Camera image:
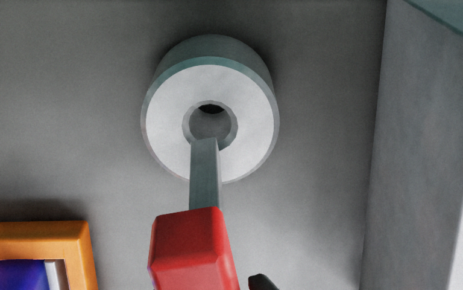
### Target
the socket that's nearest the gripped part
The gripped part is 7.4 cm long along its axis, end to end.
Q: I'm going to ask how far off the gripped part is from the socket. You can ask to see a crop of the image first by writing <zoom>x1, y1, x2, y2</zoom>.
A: <zoom>110, 80, 270, 240</zoom>
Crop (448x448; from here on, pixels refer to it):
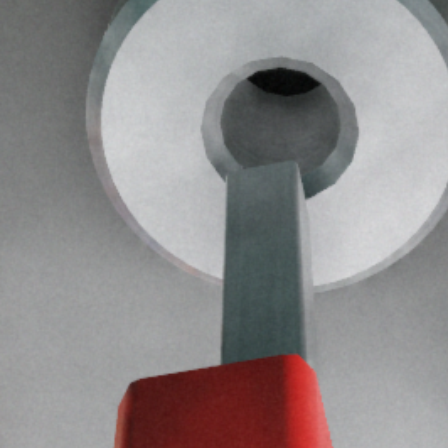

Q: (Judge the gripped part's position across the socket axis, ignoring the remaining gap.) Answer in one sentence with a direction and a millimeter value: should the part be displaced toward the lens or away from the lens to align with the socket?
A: It should be displaced 5.3 mm toward the lens.

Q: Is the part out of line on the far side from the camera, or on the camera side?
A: On the far side from the camera, 5.3 mm.

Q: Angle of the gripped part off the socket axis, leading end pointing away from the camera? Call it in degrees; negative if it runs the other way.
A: -6

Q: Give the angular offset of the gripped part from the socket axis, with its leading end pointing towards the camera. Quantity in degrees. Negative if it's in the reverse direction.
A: 6

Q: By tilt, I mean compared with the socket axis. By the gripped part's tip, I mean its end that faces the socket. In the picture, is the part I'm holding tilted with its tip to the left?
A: Yes

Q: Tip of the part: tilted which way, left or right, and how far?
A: 3° to the left

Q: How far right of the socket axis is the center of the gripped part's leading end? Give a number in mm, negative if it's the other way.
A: -0.8
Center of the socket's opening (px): (280, 131)
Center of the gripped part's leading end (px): (267, 194)
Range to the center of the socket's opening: 17.1 cm
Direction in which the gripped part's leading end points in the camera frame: [-0.05, -0.51, 0.86]
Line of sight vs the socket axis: 23°
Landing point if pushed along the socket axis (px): (269, 173)
